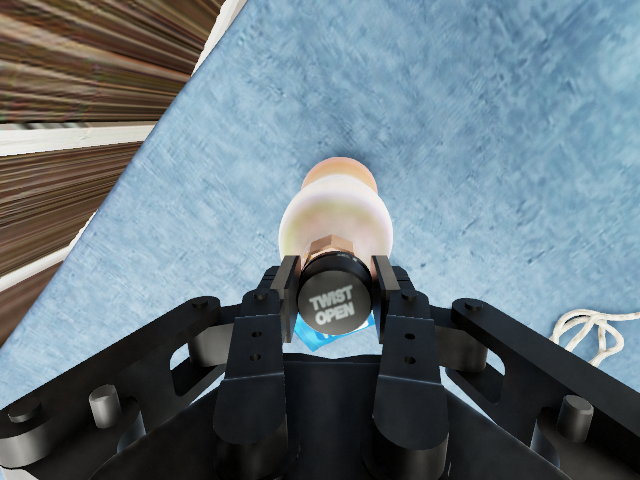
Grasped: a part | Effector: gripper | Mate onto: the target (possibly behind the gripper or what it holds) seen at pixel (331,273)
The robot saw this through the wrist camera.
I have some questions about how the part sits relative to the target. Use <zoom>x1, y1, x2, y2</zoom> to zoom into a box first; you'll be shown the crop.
<zoom>220, 200, 370, 350</zoom>
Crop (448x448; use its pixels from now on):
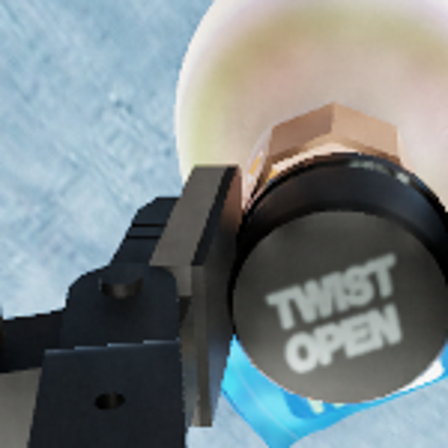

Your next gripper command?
Shift the part 2 mm to the left and 5 mm nearer to the camera. Then push it straight on.

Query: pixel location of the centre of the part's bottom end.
(345, 254)

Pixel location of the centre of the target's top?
(333, 218)

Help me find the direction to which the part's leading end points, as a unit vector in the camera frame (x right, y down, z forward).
[0.06, -0.32, 0.95]

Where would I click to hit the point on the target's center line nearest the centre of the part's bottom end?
(333, 224)

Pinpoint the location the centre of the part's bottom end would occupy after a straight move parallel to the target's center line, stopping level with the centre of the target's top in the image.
(345, 248)
